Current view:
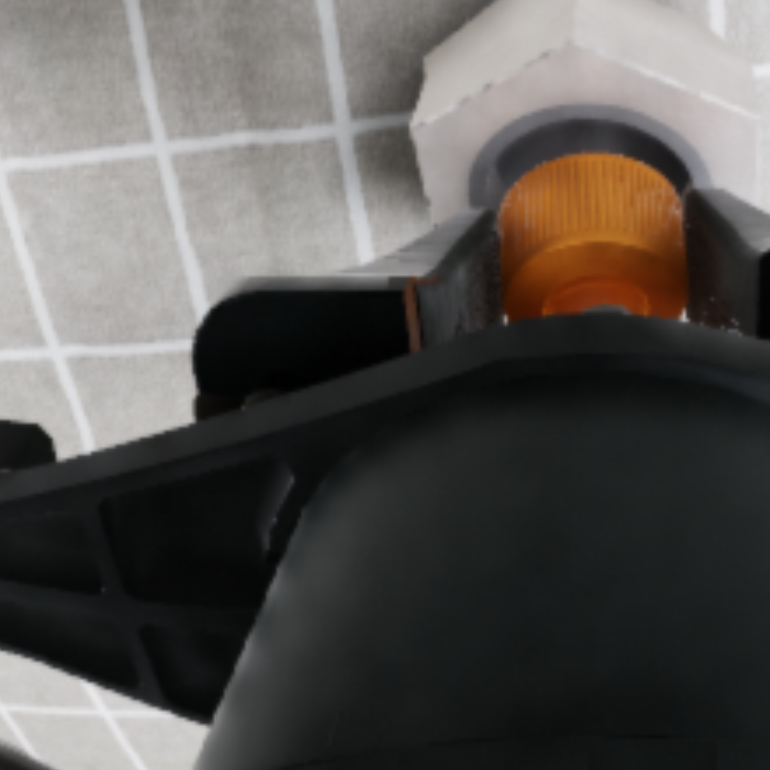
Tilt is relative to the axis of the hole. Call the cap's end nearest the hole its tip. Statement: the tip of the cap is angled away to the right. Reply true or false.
false

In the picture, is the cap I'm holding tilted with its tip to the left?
Yes

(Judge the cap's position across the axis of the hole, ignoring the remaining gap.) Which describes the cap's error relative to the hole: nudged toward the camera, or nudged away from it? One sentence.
It's nudged toward the camera.
